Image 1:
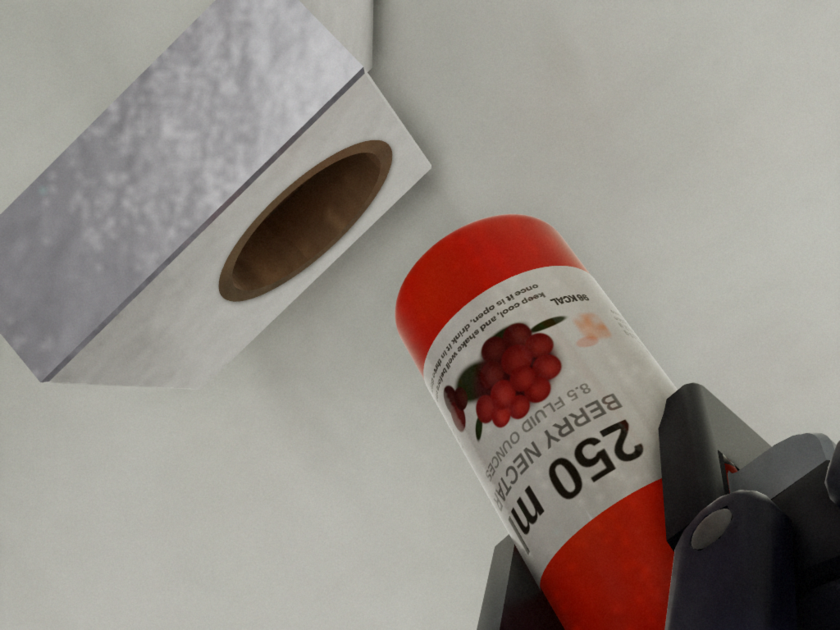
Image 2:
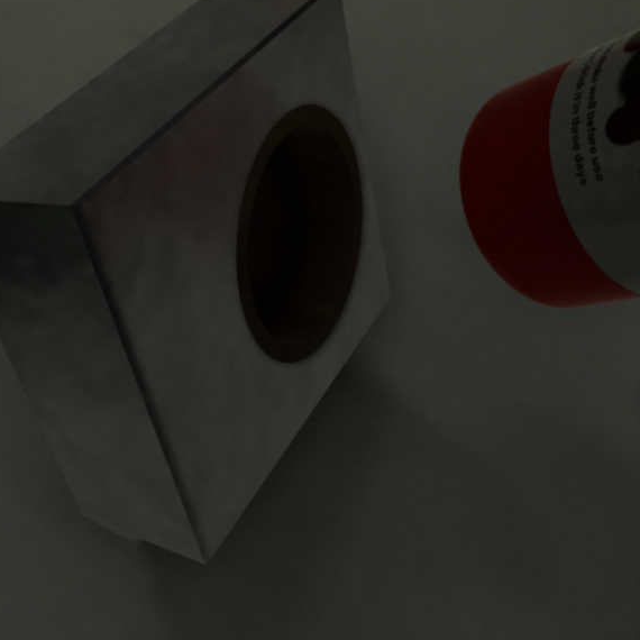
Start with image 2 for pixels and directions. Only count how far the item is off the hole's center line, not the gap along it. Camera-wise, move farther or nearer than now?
Nearer
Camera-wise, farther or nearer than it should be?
Farther
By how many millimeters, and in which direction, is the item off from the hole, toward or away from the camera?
12.8 mm away from the camera
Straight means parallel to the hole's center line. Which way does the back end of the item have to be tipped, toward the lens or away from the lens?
Away from the lens
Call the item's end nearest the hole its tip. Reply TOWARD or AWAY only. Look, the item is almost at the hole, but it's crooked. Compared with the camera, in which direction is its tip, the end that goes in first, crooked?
AWAY
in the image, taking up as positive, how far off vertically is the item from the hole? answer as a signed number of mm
+6.8 mm
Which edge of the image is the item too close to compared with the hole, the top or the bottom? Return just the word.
top
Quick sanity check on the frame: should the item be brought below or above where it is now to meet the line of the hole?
Below
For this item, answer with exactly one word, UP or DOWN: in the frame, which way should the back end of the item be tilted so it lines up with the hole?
DOWN
